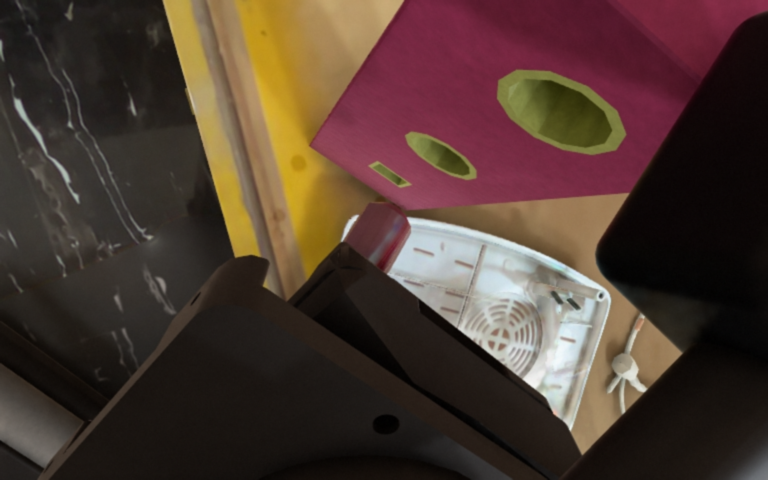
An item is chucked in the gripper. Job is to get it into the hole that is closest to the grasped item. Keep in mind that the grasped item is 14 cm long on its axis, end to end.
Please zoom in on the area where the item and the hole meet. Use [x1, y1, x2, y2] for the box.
[320, 90, 500, 270]
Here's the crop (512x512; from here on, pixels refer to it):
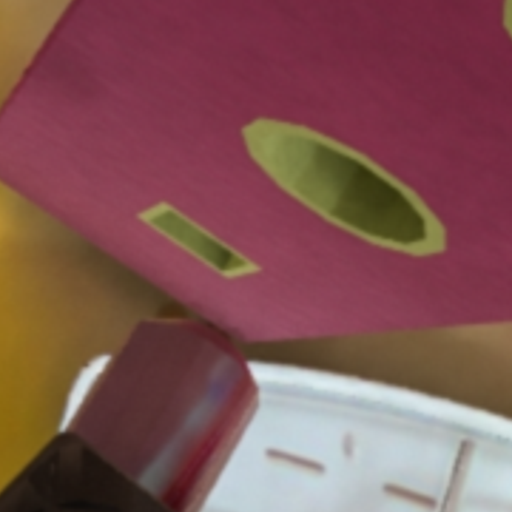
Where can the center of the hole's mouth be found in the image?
x=343, y=189
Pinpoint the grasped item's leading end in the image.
x=206, y=346
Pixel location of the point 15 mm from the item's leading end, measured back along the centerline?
x=154, y=433
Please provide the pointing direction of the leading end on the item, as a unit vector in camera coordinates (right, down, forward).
[0.47, -0.80, 0.37]
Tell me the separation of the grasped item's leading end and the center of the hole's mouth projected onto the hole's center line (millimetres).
27.2 mm
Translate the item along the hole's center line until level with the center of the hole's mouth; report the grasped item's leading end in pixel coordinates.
x=306, y=182
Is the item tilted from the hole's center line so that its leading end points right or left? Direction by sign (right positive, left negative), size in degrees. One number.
-0.7
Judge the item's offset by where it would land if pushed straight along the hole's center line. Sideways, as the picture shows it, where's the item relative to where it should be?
Too far left
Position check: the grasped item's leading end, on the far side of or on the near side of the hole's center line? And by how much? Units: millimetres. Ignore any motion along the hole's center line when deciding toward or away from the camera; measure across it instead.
far side, 5.7 mm
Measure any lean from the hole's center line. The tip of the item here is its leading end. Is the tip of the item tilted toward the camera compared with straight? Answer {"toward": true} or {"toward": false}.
{"toward": false}
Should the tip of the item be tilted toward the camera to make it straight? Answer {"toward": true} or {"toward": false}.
{"toward": true}
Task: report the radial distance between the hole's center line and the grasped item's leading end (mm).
7.5 mm
